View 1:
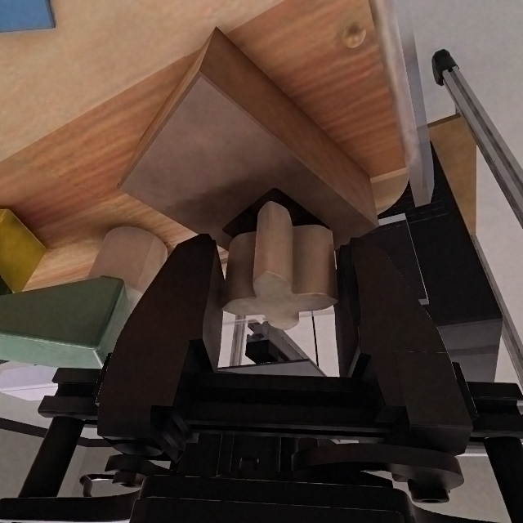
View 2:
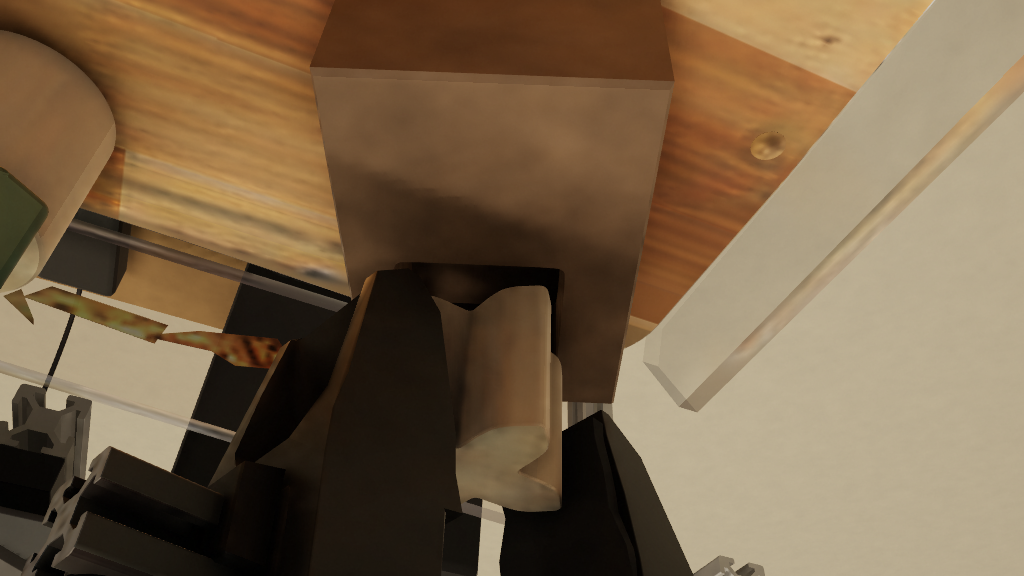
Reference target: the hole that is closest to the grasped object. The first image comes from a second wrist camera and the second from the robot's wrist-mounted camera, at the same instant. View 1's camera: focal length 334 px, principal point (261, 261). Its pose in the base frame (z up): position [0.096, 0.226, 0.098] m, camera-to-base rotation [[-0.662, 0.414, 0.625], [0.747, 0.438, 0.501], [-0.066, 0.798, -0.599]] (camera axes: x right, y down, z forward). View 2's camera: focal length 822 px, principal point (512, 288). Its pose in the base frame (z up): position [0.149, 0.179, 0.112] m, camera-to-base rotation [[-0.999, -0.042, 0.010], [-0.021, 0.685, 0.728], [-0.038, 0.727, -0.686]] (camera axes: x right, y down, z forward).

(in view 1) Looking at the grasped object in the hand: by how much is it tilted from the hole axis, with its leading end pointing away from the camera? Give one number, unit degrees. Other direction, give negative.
-1.1
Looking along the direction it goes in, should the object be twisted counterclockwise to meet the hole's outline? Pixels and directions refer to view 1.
No.
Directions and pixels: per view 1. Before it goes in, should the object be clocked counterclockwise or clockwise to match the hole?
clockwise
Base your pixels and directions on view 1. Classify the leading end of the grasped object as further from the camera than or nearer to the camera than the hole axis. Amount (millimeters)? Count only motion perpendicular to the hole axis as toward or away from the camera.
further, 2 mm
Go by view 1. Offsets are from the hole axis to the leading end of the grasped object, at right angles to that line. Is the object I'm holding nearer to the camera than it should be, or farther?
It's farther than it should be.
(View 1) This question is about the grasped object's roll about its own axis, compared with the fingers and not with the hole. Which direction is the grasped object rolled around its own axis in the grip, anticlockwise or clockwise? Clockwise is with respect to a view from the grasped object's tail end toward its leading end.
clockwise
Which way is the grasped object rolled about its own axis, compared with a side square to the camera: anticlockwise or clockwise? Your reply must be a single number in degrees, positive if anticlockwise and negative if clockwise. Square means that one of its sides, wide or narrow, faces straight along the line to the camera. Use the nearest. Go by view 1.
-33.8
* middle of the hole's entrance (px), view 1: (275, 229)
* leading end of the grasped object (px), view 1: (279, 238)
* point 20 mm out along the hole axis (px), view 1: (272, 281)
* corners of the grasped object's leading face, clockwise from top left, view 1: (269, 198), (334, 231), (286, 268), (227, 244)
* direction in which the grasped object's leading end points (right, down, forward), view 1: [0.05, -0.81, 0.58]
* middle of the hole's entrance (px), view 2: (480, 319)
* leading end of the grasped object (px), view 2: (478, 338)
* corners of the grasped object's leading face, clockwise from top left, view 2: (383, 293), (548, 283), (563, 378), (419, 385)
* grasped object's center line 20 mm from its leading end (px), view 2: (468, 446)
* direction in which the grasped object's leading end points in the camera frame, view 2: [0.04, -0.74, 0.67]
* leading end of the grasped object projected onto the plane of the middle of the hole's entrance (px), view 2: (479, 328)
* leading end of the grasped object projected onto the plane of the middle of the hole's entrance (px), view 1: (279, 233)
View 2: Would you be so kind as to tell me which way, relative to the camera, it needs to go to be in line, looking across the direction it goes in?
Toward the camera
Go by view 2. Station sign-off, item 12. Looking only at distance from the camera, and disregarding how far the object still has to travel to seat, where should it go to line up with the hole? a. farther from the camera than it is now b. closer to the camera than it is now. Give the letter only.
b
